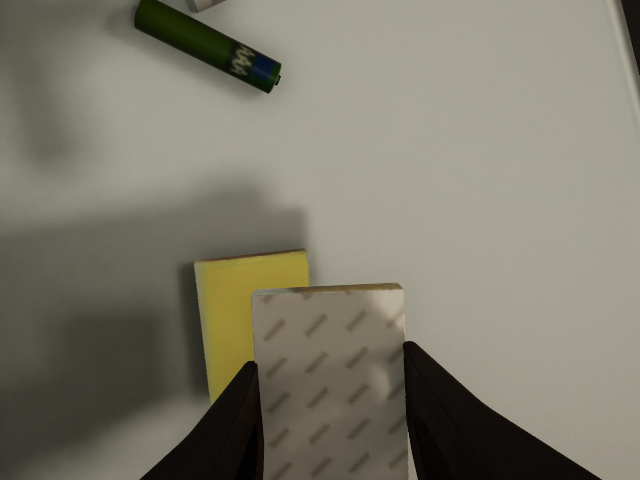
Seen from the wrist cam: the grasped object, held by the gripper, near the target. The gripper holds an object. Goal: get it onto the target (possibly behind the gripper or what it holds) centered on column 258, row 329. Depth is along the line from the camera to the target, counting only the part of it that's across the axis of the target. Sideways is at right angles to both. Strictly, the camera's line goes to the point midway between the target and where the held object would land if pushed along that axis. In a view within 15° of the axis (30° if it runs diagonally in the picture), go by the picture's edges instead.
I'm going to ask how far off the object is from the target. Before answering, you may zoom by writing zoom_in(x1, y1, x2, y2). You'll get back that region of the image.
zoom_in(150, 110, 510, 470)
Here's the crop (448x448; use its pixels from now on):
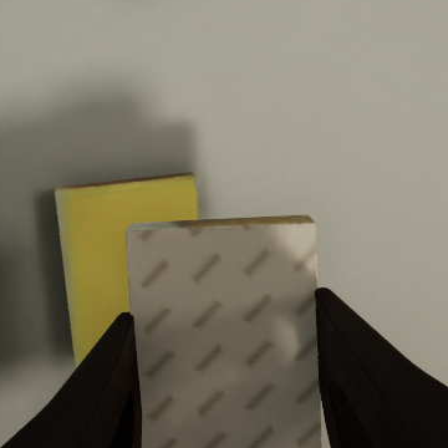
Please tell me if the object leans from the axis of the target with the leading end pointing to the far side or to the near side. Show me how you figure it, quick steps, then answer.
If it were straight, the object would be seen about 30° from end-on
It's seen about 23° from end-on
Its tail end leans 30 - 23 = 7° to the near side, so its leading end points to the far side
=> far side
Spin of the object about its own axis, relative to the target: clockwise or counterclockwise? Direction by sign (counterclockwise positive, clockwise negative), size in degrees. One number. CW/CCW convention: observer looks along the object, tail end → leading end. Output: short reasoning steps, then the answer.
Across its leading end, its midline runs from x=137, y=341 to x=312, y=333
Matched to the target, that would run from x=138, y=343 to x=312, y=330
So it's rolled about 2° clockwise
=> -2
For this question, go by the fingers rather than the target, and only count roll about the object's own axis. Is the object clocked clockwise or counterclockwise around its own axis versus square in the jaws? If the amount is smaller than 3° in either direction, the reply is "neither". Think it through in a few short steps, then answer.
Across its leading end, its midline runs from x=137, y=341 to x=312, y=333
Square in the fingers, that would run from x=138, y=342 to x=312, y=331
So it's rolled about 1° clockwise
=> neither
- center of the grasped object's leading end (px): x=225, y=337
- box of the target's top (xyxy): [54, 177, 208, 368]
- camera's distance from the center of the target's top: 15.9 cm
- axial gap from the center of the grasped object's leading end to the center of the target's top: 43.8 mm
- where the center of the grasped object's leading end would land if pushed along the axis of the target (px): x=183, y=268
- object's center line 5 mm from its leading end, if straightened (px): x=231, y=348
